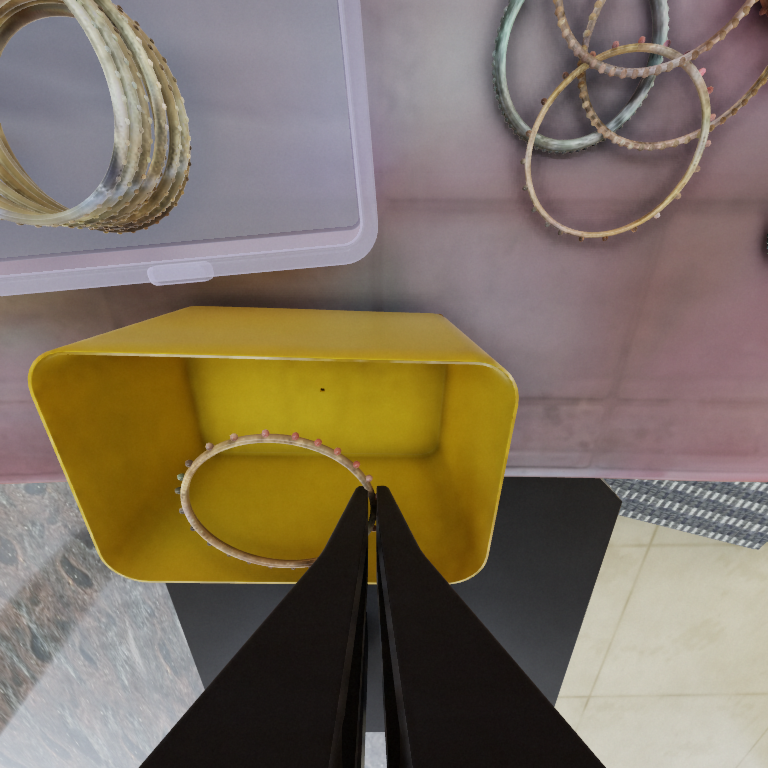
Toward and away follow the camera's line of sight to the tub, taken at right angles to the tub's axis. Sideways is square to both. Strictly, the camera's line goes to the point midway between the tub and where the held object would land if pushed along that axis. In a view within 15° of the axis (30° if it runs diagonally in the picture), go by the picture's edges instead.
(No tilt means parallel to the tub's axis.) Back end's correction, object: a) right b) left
b

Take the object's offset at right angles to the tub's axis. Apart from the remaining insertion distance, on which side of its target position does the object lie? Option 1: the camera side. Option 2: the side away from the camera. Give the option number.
2

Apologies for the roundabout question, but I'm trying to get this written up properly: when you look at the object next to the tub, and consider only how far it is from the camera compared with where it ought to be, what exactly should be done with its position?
Move it closer to the camera

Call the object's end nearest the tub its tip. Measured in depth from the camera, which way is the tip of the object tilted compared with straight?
Toward the camera

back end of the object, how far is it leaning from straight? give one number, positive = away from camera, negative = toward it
+7°

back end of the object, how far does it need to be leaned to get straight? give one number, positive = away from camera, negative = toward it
-7°
